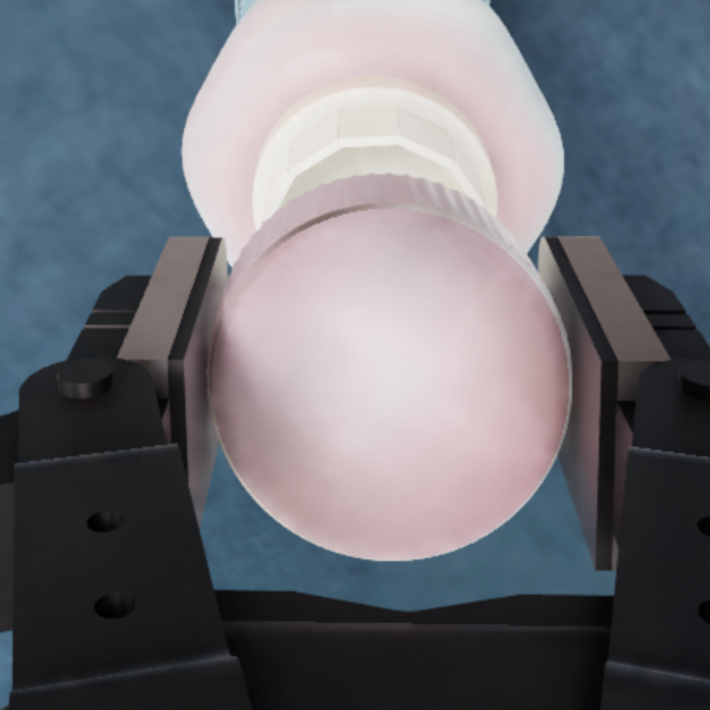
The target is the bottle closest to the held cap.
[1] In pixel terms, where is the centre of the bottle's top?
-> [376, 243]
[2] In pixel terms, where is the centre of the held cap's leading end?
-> [382, 336]
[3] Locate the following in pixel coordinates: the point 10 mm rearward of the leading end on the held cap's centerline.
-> [385, 362]
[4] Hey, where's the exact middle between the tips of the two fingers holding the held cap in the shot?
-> [383, 328]
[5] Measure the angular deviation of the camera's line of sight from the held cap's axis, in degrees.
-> 17
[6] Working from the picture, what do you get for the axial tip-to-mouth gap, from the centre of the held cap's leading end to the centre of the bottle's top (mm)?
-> 34
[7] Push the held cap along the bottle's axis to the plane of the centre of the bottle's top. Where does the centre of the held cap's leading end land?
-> [378, 225]
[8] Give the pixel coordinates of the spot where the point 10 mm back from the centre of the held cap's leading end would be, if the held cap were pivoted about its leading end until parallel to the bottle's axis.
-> [384, 379]
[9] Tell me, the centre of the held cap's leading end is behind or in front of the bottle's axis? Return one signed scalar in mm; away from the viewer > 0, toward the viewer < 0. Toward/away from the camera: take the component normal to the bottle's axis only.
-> -3
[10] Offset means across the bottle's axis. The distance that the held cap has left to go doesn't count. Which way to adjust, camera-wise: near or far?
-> Far.
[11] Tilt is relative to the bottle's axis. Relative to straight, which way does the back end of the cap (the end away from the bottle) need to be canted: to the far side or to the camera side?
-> Far side
